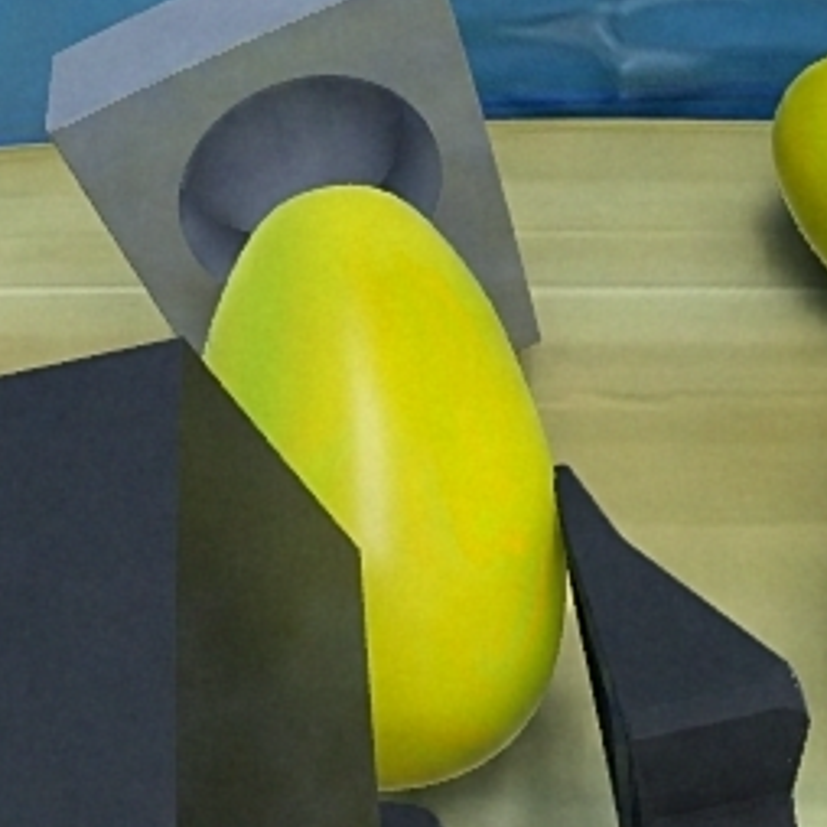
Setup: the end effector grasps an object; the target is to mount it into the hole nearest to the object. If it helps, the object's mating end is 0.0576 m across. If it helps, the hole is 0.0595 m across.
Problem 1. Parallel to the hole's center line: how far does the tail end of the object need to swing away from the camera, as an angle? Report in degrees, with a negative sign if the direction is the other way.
-20
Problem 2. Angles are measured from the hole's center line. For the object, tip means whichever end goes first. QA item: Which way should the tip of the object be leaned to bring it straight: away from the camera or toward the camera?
The tip should be leaned 20° away from the camera.
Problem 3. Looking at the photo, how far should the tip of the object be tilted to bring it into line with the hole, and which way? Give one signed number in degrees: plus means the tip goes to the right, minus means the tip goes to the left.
-13°
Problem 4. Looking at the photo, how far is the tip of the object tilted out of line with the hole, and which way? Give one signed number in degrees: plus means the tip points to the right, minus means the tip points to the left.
13°
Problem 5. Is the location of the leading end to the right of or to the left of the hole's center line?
Right
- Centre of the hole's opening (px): [313, 197]
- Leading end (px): [336, 219]
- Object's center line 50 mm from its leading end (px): [364, 444]
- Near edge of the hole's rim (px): [266, 85]
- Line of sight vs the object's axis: 57°
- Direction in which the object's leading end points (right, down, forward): [-0.10, -0.88, 0.46]
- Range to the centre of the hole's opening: 19.8 cm
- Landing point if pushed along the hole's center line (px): [325, 194]
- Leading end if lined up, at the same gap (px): [323, 222]
